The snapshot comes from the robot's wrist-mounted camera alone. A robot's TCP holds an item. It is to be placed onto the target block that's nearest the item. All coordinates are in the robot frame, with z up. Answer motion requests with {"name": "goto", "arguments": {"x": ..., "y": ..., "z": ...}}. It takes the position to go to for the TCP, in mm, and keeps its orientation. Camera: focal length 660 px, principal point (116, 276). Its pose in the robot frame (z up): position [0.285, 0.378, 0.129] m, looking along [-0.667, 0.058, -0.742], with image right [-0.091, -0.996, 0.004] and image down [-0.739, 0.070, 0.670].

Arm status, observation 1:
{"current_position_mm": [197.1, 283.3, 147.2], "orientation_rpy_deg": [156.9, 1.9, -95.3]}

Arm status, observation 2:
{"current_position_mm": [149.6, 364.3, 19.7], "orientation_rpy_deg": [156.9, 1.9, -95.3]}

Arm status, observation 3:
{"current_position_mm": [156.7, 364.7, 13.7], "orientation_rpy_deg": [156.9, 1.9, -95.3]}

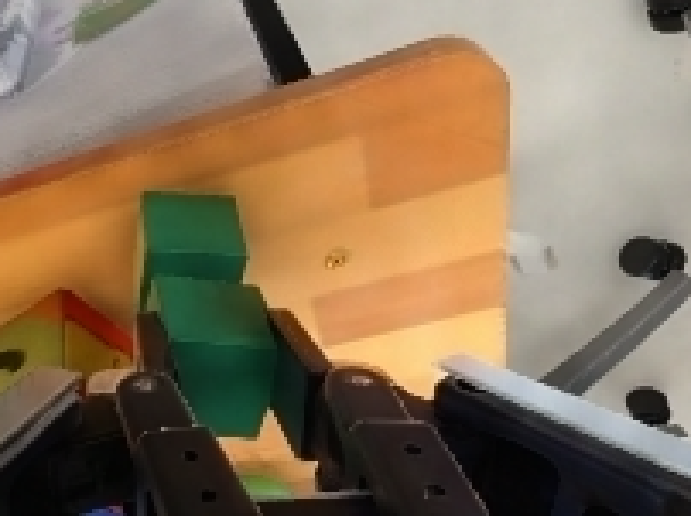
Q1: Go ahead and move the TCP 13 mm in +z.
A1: {"name": "goto", "arguments": {"x": 156.7, "y": 364.7, "z": 26.7}}
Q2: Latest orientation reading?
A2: [156.9, 1.9, -95.3]
